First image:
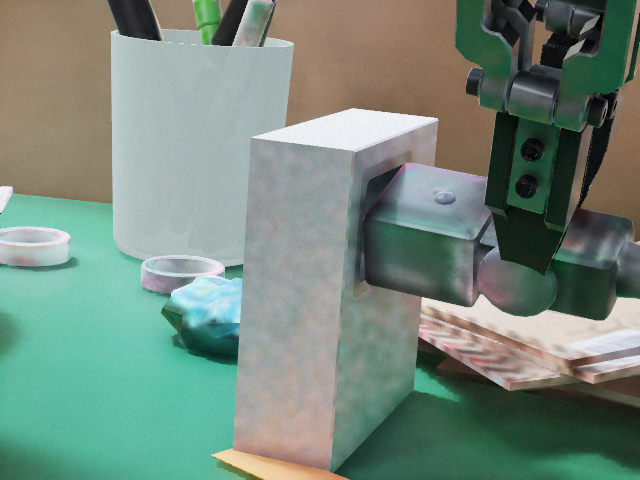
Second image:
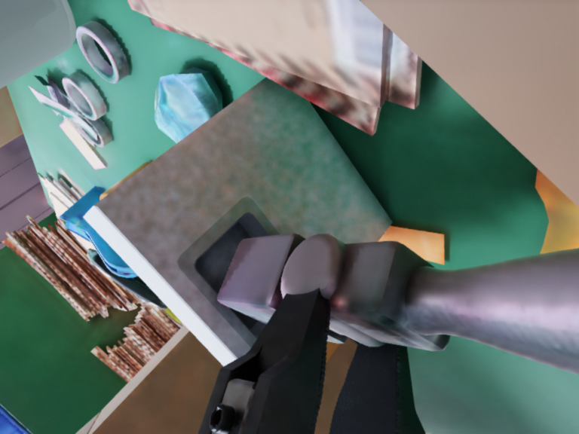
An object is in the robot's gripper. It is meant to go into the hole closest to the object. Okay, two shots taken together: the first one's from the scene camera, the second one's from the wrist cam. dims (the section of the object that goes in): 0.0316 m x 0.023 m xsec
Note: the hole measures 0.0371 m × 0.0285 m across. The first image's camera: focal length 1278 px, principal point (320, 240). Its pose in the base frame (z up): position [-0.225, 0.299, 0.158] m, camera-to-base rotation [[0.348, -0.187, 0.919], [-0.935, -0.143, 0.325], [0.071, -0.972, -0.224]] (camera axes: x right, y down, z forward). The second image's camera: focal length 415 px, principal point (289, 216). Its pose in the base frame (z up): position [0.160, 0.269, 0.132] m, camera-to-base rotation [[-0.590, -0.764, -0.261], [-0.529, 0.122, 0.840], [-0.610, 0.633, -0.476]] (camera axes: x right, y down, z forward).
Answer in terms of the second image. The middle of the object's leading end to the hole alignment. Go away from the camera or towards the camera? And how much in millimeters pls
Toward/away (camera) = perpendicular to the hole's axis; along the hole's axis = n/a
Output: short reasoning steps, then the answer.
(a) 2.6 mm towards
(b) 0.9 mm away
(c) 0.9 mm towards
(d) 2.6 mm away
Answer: The second image: leading end at (262, 286), hole at (254, 275)
The first image: leading end at (383, 221), hole at (383, 221)
Let g be the gap along the axis, d the offset away from the second image's camera, and s the offset downward in the second image
s ≈ 3.8 mm
In the second image it looks 2.8 mm out along the axis: 0.46 g + 0.89 d - 0.03 s = 2.8
In the first image it looks 0.0 mm out along the axis: 0.96 g - 0.15 d - 0.24 s = 0.0
Solving: g = 1.4 mm, d = 2.6 mm
Answer: a
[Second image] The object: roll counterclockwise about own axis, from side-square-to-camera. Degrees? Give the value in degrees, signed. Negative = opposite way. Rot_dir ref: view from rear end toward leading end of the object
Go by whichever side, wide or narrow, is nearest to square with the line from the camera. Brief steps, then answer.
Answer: Across its leading end, its midline runs from (251, 317) to (273, 257)
Square to the camera, that would run from (260, 319) to (265, 254)
So it's rolled about 20° clockwise
Answer: -20
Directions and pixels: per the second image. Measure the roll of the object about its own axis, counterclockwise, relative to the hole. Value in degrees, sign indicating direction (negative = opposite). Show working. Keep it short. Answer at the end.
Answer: Across its leading end, its midline runs from (251, 317) to (273, 257)
Matched to the hole, that would run from (242, 310) to (281, 264)
So it's rolled about 22° counterclockwise
Answer: 22
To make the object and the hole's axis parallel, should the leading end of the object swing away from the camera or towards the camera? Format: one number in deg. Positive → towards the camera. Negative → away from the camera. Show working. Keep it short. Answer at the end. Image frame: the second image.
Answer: Leading end at (262, 286)
50 mm back along its center line: (369, 292)
If it were straight, that would be at (358, 290)
The difference has a component of 12.0 px away from the camera
At about 3.0 px/mm, that's 12.0 / 3.0 = 4.0 mm
Its rear end leans asin(4.0 / 50) = 5° that way, so its leading end points towards the camera
Answer: -5
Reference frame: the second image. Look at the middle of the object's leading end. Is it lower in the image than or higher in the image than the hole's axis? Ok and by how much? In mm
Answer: 3.8 mm lower
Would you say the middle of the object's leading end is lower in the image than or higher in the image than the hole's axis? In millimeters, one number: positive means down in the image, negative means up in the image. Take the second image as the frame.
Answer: 3.8
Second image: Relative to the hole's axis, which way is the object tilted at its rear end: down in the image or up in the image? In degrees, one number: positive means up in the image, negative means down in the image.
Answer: -1
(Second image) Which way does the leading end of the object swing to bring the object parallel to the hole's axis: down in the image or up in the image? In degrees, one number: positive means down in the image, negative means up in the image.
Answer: 1
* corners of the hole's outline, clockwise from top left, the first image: (367, 180), (407, 162), (398, 256), (358, 284)
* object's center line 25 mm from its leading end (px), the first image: (468, 239)
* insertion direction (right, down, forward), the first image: [-0.93, -0.14, 0.33]
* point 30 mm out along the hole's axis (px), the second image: (302, 275)
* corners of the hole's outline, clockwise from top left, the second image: (190, 264), (248, 209), (309, 284), (260, 343)
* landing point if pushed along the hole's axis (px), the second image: (261, 286)
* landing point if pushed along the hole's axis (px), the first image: (379, 220)
